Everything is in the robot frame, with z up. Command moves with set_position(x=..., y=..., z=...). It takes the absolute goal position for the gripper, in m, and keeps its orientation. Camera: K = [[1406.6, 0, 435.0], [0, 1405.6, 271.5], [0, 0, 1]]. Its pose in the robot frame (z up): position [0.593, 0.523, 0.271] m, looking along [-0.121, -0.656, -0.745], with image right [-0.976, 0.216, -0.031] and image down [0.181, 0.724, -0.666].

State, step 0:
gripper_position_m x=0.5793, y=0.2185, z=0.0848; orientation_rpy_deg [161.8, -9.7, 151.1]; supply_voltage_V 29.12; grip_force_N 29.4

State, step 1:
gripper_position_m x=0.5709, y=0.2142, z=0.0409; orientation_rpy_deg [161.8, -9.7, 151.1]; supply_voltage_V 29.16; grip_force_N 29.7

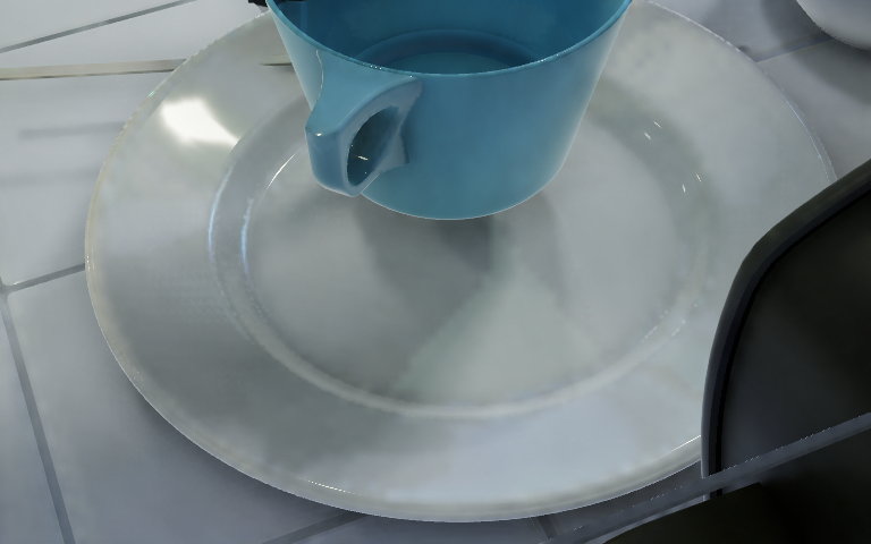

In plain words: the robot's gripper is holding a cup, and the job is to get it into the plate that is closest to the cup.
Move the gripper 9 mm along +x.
set_position(x=0.5799, y=0.2142, z=0.0409)
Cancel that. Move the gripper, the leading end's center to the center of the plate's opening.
set_position(x=0.5713, y=0.2328, z=0.0364)
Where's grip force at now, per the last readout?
29.7 N
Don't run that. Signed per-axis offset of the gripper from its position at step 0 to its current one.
x=-0.0084, y=-0.0043, z=-0.0439
